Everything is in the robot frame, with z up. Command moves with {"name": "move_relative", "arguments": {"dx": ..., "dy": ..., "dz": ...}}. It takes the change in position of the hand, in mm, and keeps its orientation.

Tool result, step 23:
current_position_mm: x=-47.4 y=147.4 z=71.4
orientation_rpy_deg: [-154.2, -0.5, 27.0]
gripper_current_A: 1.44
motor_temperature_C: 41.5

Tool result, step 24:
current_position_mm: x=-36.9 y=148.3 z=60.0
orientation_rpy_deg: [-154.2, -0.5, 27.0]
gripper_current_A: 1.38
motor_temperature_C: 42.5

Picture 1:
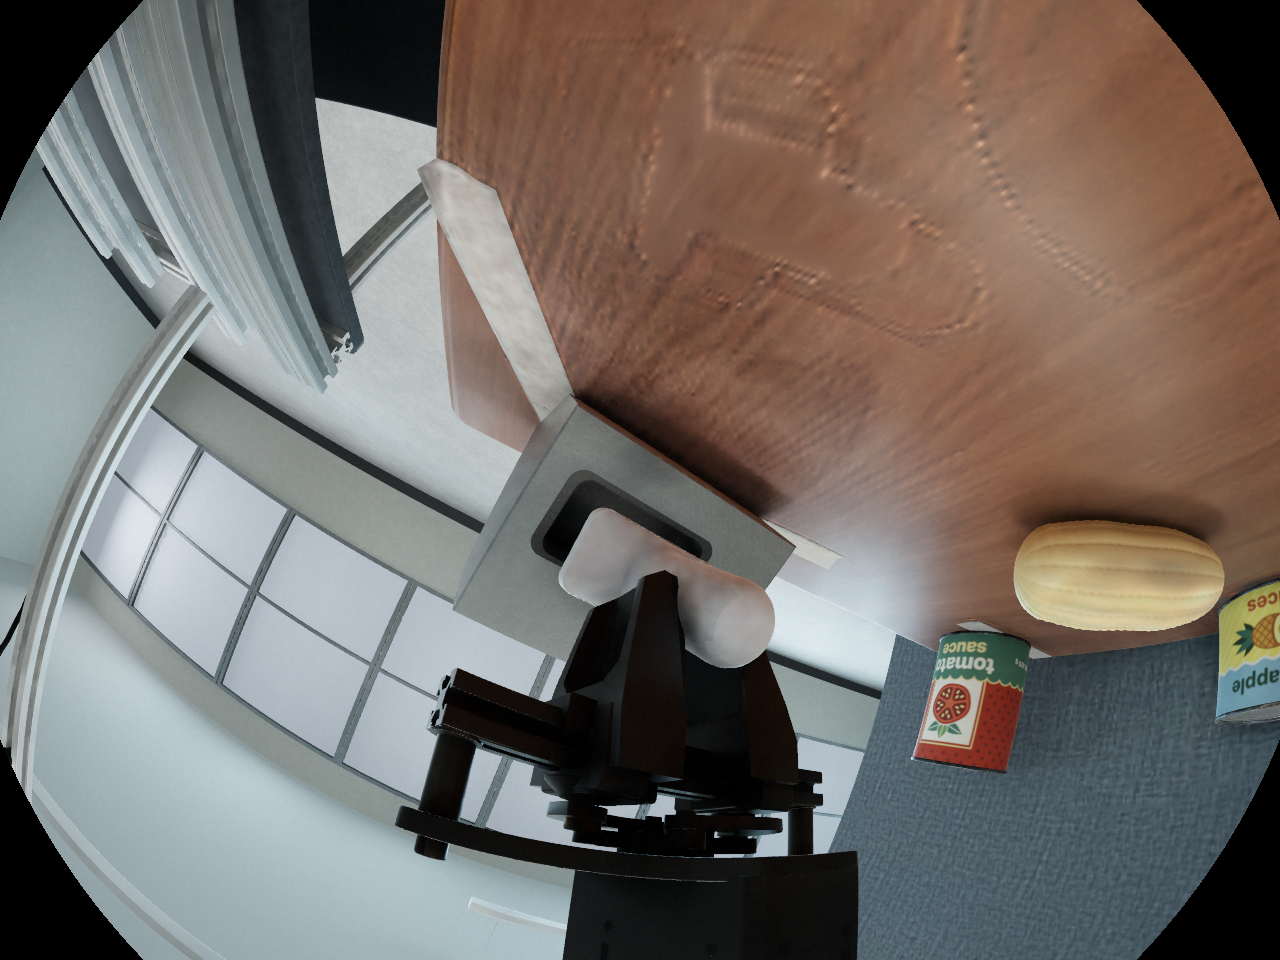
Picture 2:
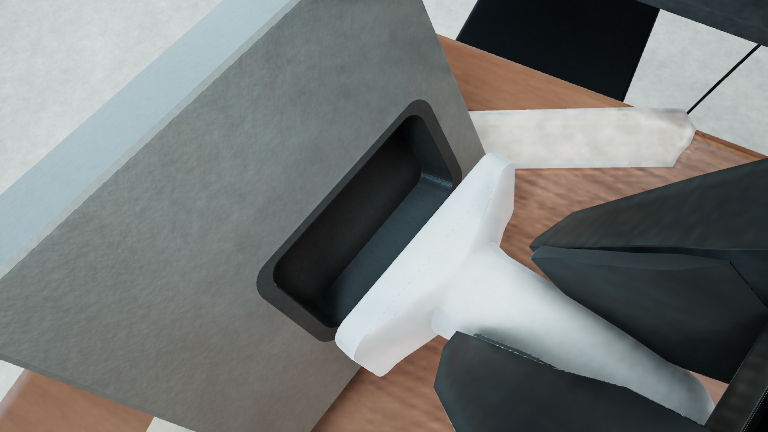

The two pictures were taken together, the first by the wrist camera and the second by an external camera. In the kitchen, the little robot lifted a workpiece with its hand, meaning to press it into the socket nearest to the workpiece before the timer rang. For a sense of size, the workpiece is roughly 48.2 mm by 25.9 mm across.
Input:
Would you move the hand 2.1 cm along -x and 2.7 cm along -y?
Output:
{"name": "move_relative", "arguments": {"dx": -21.0, "dy": -27.0, "dz": 0.0}}
